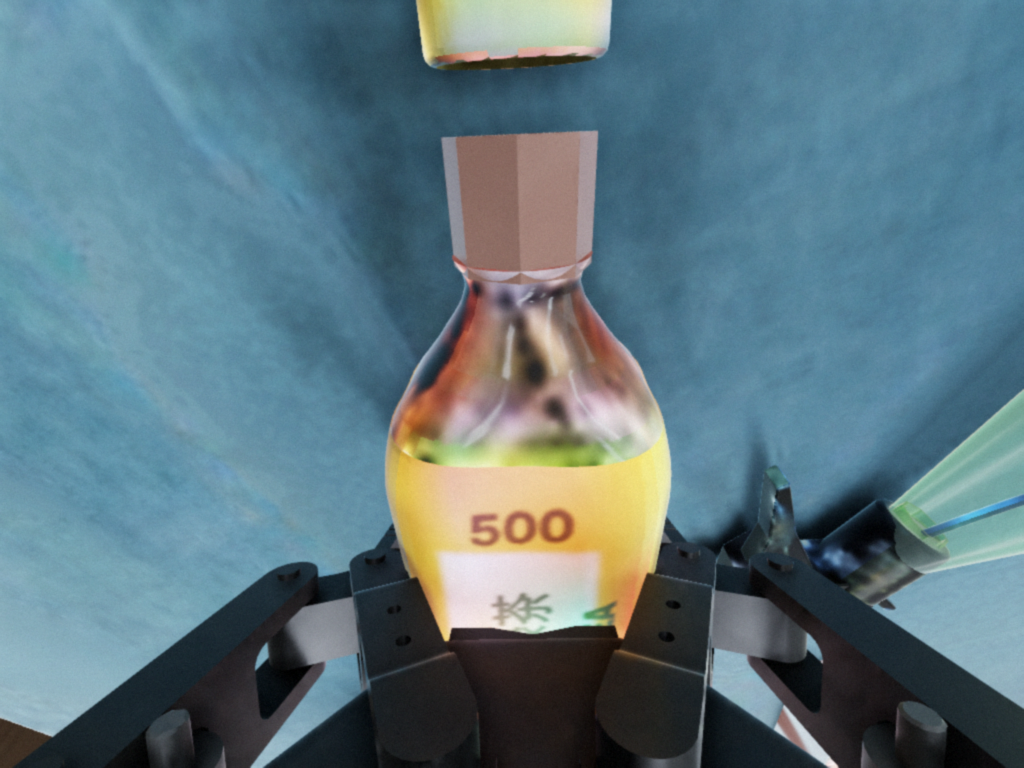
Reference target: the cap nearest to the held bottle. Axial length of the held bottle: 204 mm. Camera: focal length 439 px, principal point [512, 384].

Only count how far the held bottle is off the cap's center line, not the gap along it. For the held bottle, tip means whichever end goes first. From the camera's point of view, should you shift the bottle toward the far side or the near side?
The far side
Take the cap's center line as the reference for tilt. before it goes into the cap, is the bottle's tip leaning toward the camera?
no
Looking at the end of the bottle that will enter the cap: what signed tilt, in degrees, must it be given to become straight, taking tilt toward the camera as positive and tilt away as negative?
3°
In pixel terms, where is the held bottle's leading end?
[518, 134]
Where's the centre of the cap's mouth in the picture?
[516, 63]
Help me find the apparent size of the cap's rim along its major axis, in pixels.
161 px
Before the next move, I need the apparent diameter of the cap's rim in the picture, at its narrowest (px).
11 px
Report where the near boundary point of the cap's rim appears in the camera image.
[515, 56]
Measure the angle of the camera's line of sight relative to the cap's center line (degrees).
87°
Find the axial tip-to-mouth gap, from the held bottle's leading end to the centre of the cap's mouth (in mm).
10.7 mm
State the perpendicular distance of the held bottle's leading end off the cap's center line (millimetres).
9.6 mm
